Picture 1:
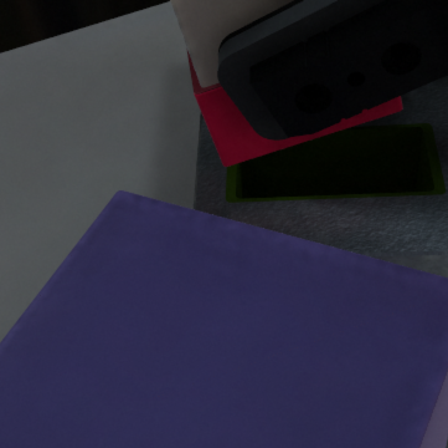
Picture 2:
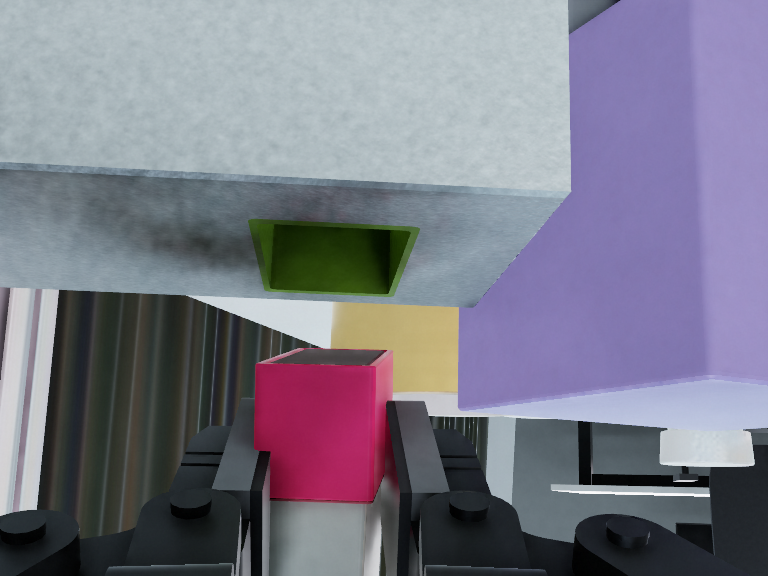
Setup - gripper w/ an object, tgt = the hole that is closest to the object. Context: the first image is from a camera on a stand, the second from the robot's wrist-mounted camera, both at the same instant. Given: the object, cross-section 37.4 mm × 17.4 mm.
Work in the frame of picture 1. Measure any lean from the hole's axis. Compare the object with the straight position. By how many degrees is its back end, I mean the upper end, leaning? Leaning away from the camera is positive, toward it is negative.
-2°

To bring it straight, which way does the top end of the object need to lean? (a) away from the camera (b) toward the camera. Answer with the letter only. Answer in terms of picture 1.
a

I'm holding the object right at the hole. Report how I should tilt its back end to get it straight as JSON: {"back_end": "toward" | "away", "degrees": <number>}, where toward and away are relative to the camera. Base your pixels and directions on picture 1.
{"back_end": "away", "degrees": 2}

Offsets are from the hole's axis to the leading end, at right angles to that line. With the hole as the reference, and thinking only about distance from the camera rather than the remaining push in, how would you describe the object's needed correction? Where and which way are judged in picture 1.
Further from the camera

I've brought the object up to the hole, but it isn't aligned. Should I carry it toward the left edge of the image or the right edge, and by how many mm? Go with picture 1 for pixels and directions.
The right edge, 5.6 mm

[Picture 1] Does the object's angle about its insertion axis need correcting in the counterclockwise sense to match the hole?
No.

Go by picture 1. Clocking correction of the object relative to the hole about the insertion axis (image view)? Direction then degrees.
CW 8 deg

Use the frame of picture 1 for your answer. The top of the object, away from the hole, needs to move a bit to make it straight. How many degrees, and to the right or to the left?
13° to the right

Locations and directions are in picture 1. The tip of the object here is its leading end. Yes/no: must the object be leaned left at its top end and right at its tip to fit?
no

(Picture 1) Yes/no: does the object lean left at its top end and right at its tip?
yes
